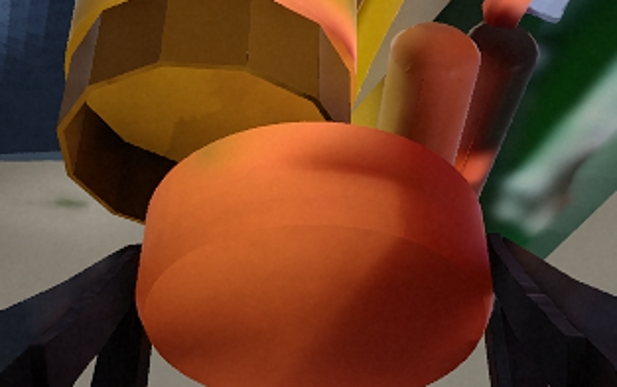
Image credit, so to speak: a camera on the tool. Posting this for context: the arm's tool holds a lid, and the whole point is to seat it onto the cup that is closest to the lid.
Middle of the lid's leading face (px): (313, 234)
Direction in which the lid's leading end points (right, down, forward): [0.02, -0.78, 0.63]
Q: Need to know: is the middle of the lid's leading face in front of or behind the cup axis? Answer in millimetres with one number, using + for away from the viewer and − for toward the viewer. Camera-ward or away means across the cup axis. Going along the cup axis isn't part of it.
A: 3.1
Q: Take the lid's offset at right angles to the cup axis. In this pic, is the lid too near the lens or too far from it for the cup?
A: Too far
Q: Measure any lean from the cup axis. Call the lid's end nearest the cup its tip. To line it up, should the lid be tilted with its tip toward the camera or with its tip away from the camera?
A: Tilt it 5° with its tip toward the camera.
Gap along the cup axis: 15.2 mm
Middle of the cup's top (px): (204, 162)
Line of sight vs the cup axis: 54 degrees
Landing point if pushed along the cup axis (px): (314, 176)
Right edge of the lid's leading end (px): (478, 243)
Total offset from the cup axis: 24.3 mm
